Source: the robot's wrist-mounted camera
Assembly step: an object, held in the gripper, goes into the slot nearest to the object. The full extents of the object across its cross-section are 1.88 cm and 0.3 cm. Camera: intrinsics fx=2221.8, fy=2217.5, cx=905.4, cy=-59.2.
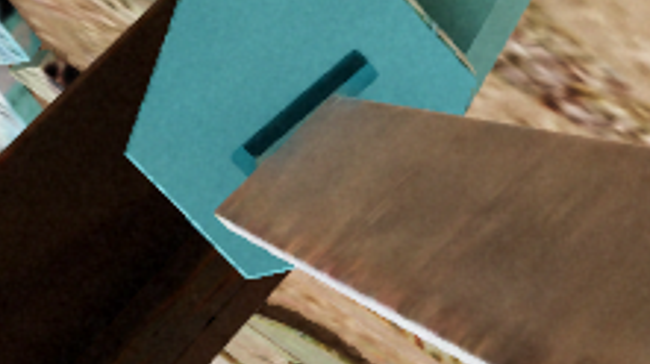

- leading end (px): (282, 160)
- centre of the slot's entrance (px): (305, 115)
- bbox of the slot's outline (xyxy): [227, 47, 381, 184]
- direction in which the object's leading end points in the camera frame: [-0.43, 0.03, 0.90]
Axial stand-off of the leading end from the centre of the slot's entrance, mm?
Hard to tell when looking along the axis: roughly 7 to 37 mm. A look from the side would help.
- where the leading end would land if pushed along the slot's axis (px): (281, 119)
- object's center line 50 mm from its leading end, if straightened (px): (285, 259)
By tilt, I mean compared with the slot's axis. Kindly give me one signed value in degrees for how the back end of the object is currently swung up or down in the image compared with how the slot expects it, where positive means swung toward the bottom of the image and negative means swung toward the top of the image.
-6°
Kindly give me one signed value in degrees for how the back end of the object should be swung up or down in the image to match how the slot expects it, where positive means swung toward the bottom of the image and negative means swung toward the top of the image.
+6°
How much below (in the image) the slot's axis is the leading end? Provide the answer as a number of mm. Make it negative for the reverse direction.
0
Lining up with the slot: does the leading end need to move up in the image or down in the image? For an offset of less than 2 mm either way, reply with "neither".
neither
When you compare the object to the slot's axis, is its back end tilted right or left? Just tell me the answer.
right
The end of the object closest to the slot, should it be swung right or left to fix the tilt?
It should be swung right.
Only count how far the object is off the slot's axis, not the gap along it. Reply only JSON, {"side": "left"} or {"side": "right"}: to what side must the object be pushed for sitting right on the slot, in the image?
{"side": "right"}
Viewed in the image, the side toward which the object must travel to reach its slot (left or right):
Right
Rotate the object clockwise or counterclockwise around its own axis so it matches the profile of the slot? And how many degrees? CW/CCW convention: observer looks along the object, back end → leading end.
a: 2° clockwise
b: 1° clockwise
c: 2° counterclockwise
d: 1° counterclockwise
a
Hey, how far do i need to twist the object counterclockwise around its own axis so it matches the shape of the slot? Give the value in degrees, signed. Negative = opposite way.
-2
